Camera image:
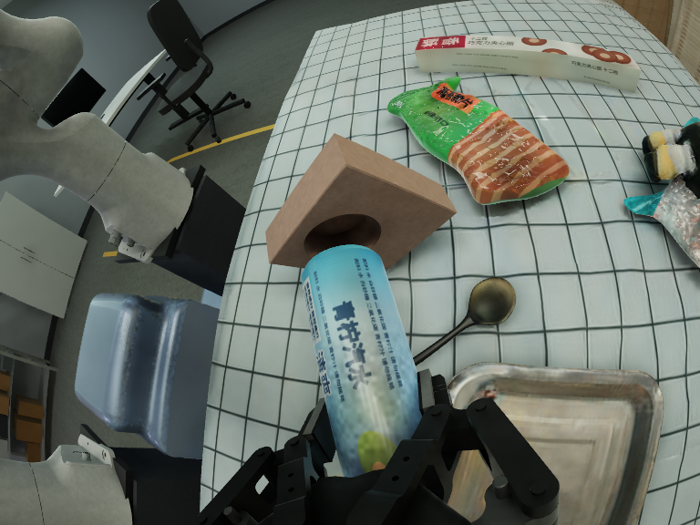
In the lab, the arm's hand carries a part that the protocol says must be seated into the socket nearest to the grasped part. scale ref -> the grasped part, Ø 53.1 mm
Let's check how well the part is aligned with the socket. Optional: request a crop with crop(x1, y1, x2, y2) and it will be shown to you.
crop(150, 170, 490, 510)
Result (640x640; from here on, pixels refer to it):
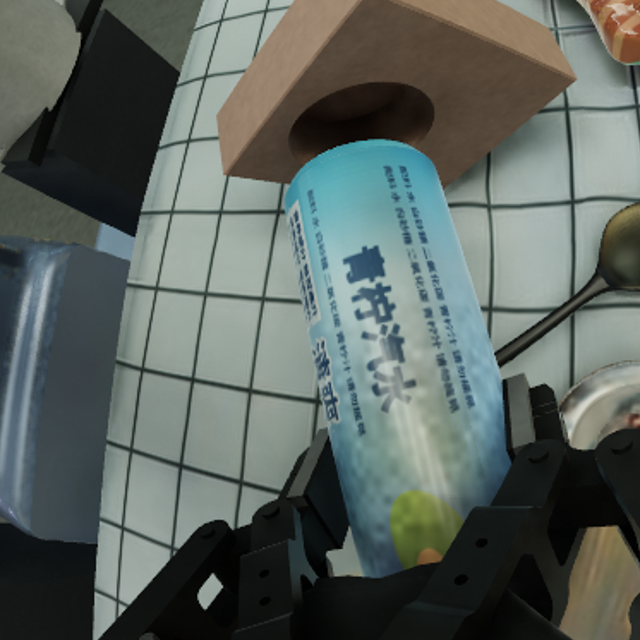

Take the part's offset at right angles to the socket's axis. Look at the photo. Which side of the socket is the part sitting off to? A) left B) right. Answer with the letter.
A

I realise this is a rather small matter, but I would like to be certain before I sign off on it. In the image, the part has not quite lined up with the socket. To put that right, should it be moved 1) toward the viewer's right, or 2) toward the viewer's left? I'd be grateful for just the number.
1

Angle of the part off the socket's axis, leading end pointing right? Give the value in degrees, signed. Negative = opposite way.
1

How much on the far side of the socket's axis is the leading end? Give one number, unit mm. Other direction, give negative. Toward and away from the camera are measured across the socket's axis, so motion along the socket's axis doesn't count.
0.1

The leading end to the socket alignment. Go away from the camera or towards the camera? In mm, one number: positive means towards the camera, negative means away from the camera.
0.1
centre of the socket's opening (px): (362, 131)
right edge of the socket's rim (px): (434, 111)
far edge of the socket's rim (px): (371, 168)
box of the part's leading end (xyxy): [288, 137, 424, 212]
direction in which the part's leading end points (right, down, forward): [-0.23, -0.84, 0.49]
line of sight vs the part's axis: 61°
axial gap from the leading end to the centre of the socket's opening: 18.1 mm
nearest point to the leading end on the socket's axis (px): (374, 173)
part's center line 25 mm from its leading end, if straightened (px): (375, 242)
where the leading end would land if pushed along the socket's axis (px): (346, 136)
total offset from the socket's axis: 6.1 mm
